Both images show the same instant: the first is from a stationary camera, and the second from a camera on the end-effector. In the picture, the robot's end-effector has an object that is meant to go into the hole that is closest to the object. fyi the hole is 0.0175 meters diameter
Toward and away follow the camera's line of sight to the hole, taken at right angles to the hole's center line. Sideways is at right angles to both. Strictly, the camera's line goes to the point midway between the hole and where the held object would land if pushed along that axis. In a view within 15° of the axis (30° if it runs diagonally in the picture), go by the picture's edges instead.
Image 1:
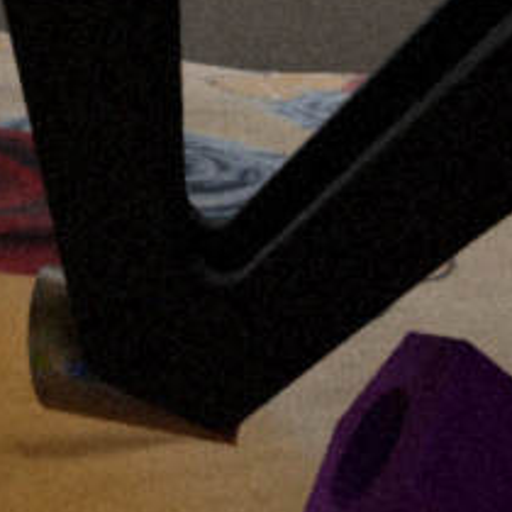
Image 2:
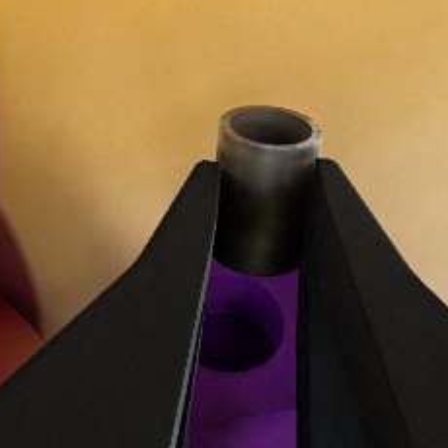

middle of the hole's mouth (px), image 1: (366, 448)
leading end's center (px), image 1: (243, 384)
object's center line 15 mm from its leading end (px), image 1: (102, 351)
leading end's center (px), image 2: (256, 248)
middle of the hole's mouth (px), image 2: (228, 321)
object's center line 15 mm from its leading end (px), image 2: (267, 158)
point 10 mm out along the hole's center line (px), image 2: (233, 283)
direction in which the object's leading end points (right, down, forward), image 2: [-0.08, 0.94, 0.32]
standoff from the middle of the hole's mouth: 16.0 mm
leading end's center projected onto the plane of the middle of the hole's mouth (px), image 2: (247, 311)
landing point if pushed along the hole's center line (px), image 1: (355, 451)
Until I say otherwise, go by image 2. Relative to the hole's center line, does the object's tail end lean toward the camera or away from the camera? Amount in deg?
away, 20°
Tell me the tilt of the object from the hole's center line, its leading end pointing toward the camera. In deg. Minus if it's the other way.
20
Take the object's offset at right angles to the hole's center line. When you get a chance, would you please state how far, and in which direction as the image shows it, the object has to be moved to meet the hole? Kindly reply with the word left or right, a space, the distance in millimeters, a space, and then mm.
left 2.7 mm
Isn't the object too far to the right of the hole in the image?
Yes
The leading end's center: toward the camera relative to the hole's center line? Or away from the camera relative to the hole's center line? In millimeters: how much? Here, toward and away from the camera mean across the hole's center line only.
away, 2.4 mm
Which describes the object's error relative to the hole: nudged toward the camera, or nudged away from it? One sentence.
It's nudged away from the camera.
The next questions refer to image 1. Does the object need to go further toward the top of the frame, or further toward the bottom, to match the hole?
Further toward the top
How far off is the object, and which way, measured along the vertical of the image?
1.1 mm toward the bottom
